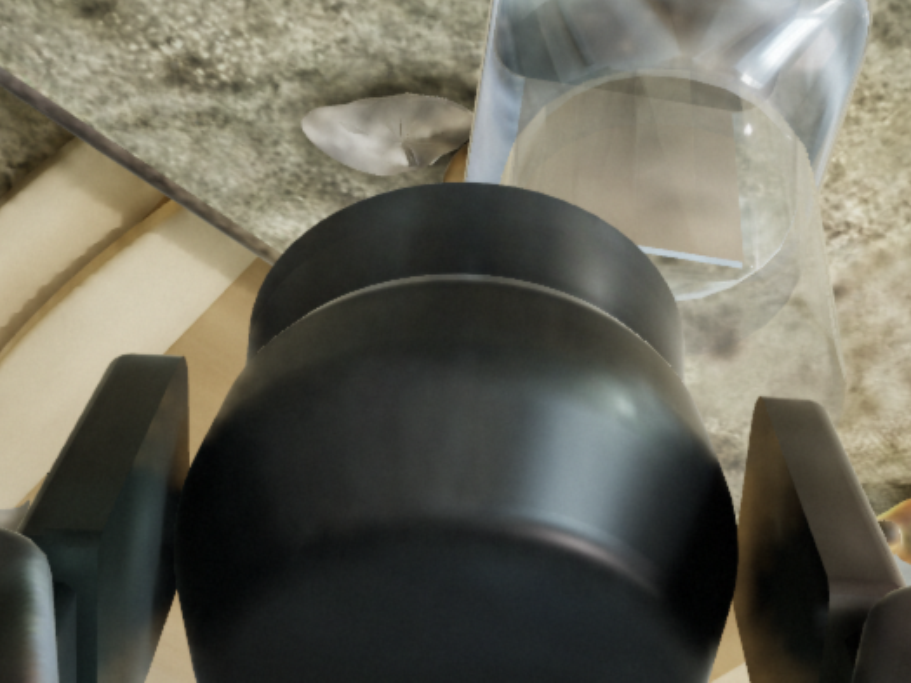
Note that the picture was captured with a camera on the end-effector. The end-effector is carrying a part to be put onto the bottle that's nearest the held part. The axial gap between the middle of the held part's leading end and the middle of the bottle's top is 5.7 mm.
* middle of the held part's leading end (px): [467, 354]
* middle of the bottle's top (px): [656, 405]
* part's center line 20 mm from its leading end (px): [460, 494]
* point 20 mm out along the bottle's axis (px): [656, 540]
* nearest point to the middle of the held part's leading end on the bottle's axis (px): [656, 441]
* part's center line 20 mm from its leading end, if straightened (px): [445, 493]
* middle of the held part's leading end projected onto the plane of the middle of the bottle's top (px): [472, 320]
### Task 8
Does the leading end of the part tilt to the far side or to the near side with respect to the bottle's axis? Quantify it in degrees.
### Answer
0 deg
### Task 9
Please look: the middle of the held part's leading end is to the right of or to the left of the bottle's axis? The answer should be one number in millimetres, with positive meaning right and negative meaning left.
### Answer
-21.8
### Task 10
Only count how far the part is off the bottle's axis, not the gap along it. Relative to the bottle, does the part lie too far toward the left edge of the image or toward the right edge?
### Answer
It lies too far toward the left edge.
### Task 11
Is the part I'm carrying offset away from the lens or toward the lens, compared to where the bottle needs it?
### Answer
It's offset toward the lens.
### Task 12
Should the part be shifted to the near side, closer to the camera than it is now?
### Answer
No
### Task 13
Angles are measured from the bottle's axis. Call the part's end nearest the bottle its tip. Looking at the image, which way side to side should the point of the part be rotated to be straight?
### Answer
Right
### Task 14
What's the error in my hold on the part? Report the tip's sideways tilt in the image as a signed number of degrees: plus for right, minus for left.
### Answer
-4°
